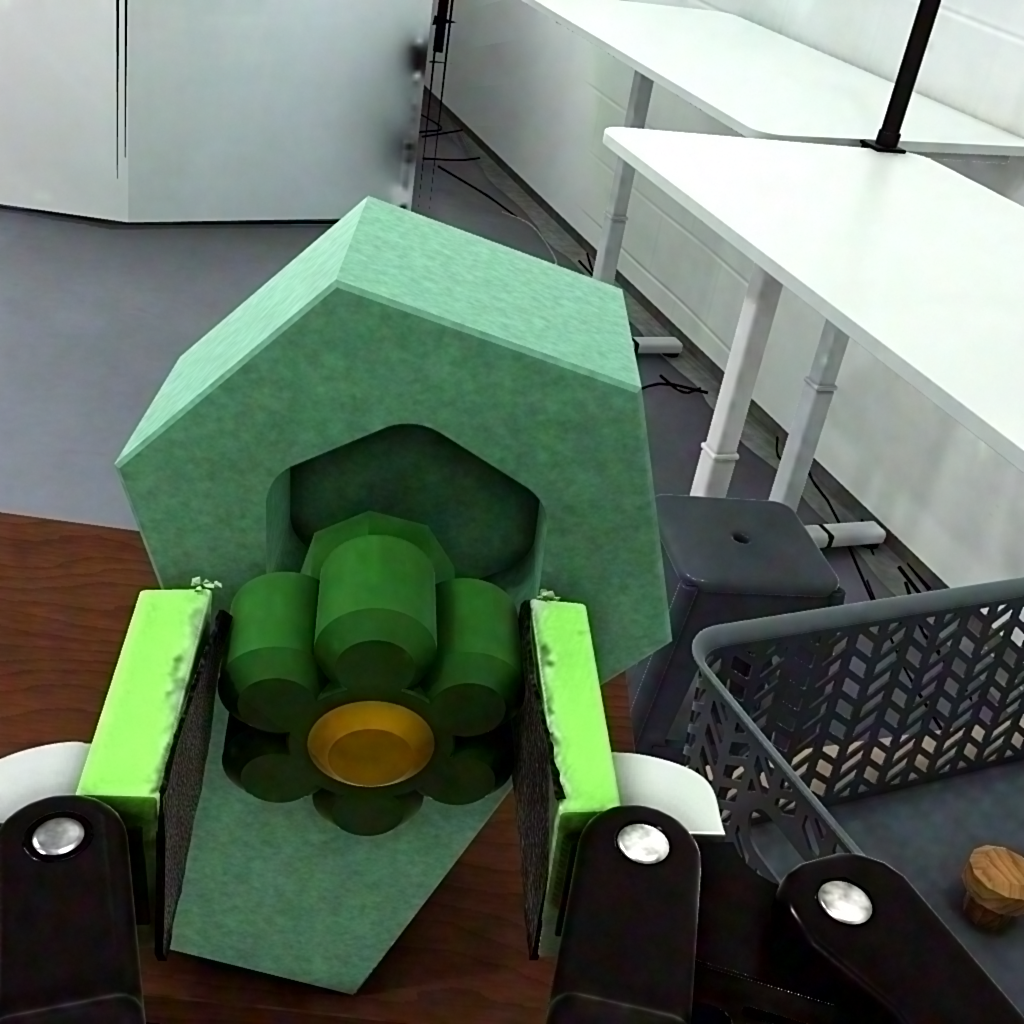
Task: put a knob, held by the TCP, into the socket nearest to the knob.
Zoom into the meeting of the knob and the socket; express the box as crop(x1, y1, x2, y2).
crop(70, 330, 620, 880)
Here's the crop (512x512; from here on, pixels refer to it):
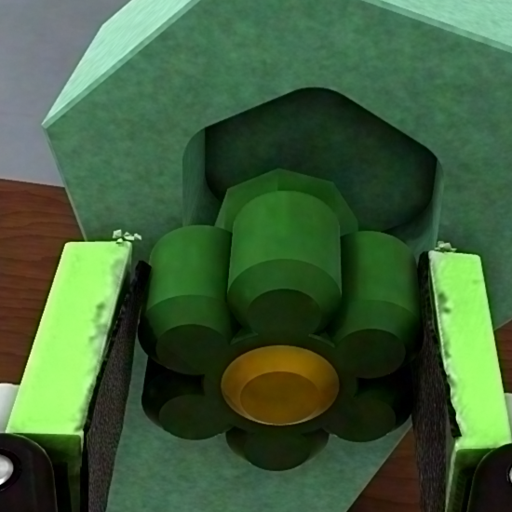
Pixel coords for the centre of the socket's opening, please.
x=311, y=212
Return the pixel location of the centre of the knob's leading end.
x=285, y=223
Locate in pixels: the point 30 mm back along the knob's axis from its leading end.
x=280, y=374
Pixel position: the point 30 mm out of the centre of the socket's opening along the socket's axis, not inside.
x=291, y=338
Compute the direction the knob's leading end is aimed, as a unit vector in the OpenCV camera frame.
[-0.07, -0.61, 0.79]
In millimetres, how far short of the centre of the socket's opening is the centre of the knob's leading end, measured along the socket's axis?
2.8 mm
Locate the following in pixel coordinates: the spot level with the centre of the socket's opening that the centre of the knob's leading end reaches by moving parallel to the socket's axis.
x=287, y=213
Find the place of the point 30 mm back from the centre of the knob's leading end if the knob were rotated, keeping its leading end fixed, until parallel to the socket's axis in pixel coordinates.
x=260, y=354
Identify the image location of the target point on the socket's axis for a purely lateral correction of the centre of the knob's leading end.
x=309, y=223
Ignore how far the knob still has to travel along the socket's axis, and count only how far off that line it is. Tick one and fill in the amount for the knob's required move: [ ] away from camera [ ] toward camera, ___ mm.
Toward camera, 0.9 mm
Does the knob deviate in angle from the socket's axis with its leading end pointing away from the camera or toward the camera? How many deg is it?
toward, 6°
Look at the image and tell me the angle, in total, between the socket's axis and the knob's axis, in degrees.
8°
